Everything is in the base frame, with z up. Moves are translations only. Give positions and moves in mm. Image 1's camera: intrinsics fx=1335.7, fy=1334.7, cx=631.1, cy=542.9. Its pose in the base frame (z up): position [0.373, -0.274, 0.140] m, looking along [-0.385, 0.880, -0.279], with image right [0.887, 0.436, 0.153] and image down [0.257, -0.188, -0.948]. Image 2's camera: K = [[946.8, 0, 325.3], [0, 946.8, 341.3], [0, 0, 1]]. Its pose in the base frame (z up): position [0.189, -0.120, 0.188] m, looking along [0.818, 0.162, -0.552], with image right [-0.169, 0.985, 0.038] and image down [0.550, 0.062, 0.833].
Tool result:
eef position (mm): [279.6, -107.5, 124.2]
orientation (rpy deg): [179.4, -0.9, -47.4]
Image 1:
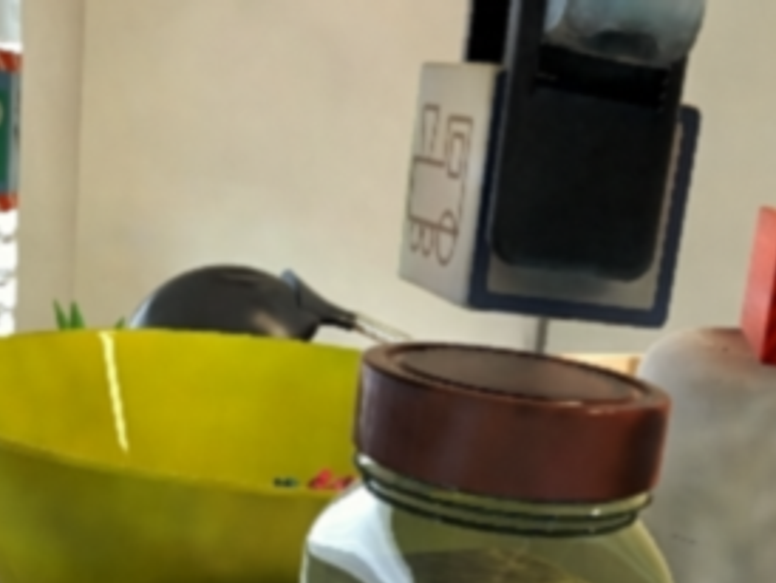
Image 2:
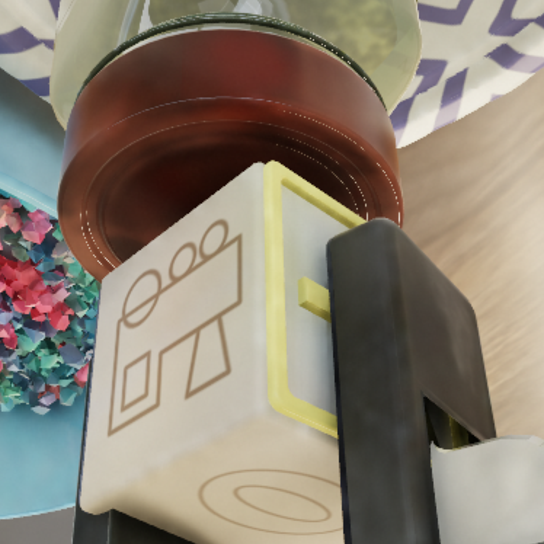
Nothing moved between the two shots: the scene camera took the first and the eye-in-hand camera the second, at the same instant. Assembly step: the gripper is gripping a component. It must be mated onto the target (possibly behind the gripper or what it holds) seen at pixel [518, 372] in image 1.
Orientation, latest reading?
[179.4, -0.9, -47.4]
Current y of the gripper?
-107.5
